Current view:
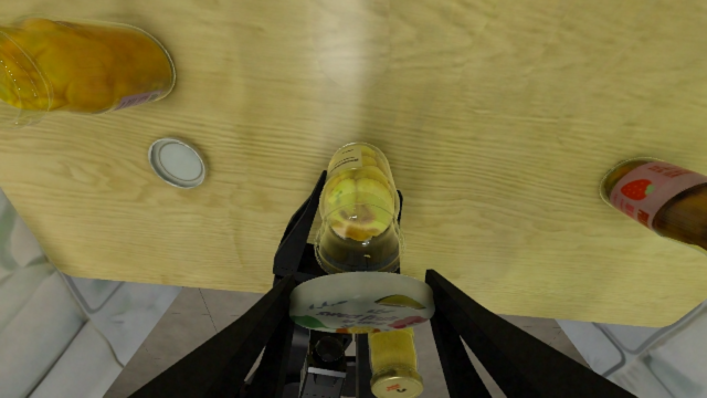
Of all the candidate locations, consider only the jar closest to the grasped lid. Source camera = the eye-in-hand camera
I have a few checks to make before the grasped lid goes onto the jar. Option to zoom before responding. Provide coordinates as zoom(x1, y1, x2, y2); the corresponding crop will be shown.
zoom(210, 88, 520, 398)
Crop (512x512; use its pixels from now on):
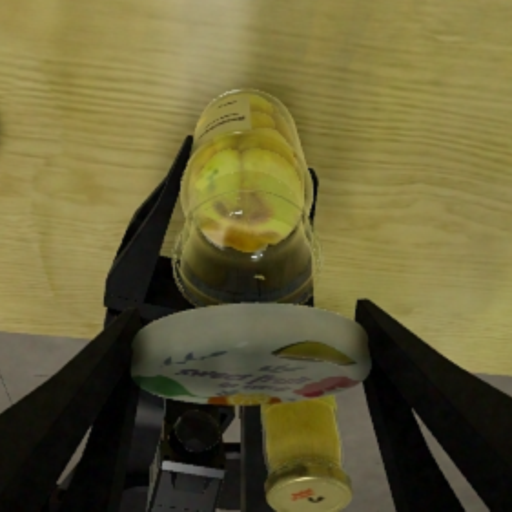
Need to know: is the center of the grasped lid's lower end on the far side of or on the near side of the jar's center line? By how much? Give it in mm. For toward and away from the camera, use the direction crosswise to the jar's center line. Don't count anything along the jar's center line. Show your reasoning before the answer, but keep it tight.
Leading end at [249, 346], jar at [247, 272]
Gap along the axis ≈ 39.5 mm
Pushed straight on, it lands at [247, 247]
Its miss has a component of 25.3 px to the near side
Scale that way ≈ 2.18 px/mm
Offset = 25.3 / 2.18 = 11.6 mm
Answer: 11.6 mm to the near side
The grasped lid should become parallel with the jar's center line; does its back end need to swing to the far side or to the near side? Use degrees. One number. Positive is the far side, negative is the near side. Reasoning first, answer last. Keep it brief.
If it were straight, the grasped lid would be seen about 53° from end-on
It's seen about 74° from end-on
Its back end leans 74 - 53 = 21° to the far side, so its leading end points to the near side
Answer: -21
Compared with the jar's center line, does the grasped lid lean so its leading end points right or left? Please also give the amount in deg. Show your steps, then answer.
Leading end at [249, 346]
10 mm back along its center line: [251, 388]
If it were straight, that would be at [250, 382]
The difference has a component of 0.7 px right
At about 4.14 px/mm, that's 0.7 / 4.14 = 0.2 mm
Its back end leans asin(0.2 / 10) = 1° that way, so its leading end points left
Answer: 1° left
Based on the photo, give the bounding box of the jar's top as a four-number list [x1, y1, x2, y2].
[172, 210, 323, 324]
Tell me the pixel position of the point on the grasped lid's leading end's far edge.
[249, 374]
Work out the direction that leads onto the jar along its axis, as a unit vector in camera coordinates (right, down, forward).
[0.01, -0.51, 0.86]
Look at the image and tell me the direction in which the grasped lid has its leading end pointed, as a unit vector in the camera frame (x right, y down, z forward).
[-0.02, -0.79, 0.62]
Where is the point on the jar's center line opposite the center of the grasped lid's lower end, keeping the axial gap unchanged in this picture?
[249, 374]
